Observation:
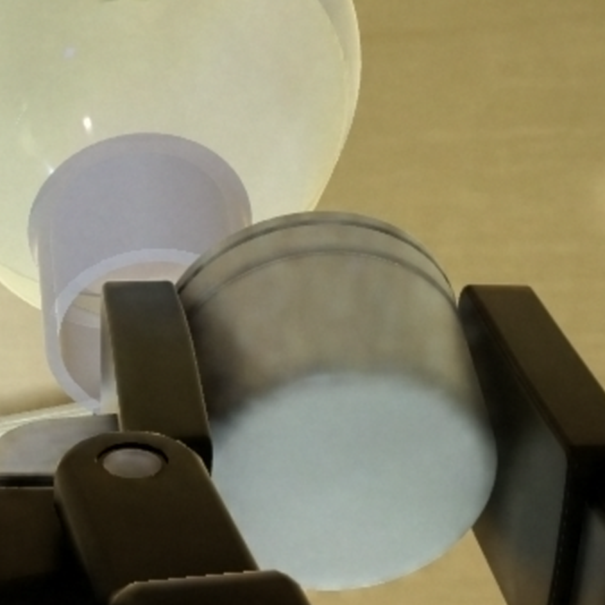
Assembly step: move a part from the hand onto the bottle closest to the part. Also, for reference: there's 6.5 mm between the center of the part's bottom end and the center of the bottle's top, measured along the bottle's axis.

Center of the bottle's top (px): x=155, y=341
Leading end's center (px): x=304, y=330
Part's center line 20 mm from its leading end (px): x=332, y=456
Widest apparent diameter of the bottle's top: 221 px
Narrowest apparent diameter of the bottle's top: 176 px
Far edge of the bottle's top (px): x=172, y=425
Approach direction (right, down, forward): [0.00, -0.57, 0.82]
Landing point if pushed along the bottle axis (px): x=295, y=294
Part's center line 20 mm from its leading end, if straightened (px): x=334, y=454
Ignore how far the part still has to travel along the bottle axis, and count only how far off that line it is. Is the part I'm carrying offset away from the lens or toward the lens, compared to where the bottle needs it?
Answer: It's offset toward the lens.
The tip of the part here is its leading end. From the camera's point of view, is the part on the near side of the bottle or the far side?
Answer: The near side.
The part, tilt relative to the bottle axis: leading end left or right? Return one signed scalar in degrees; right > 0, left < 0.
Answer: 0.4
